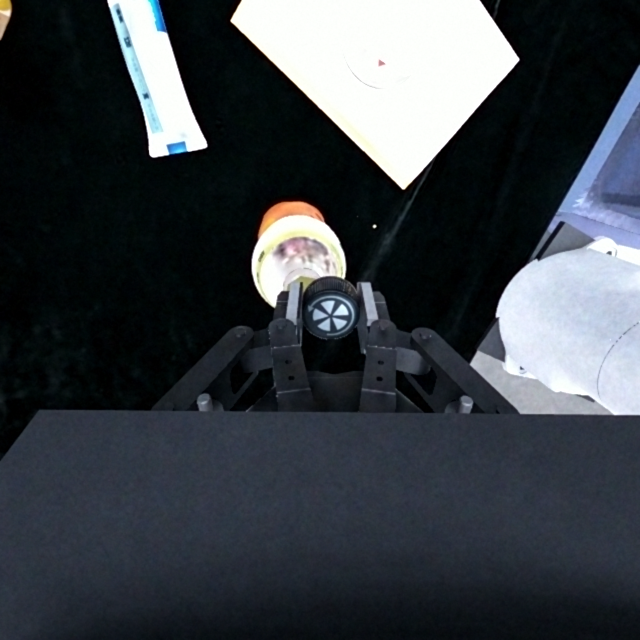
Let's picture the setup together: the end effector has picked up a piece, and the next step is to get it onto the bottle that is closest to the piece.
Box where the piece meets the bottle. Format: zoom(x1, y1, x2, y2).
zoom(240, 240, 390, 390)
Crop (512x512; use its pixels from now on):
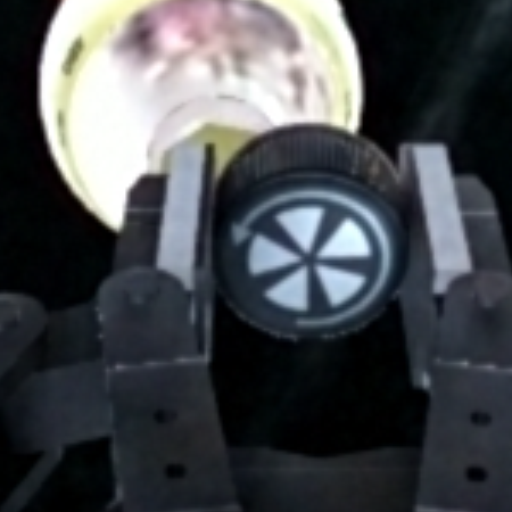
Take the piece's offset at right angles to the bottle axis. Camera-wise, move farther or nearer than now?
Nearer
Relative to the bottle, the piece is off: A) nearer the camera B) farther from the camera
B
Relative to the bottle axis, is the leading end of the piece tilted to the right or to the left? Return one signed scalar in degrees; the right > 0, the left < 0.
8
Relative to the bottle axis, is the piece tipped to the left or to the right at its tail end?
left
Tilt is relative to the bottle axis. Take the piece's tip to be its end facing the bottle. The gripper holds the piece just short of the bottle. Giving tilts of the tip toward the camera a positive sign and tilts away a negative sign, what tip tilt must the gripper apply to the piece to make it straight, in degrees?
-8°
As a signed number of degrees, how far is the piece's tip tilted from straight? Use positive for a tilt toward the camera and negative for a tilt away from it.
+8°
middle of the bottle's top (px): x=220, y=186
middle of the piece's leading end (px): x=307, y=208
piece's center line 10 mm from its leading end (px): x=308, y=239
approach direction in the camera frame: [-0.10, -0.39, 0.92]
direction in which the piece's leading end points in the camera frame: [0.01, -0.54, 0.84]
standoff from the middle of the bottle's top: 9 mm
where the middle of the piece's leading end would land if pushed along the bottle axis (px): x=301, y=190
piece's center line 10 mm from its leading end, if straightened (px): x=315, y=230
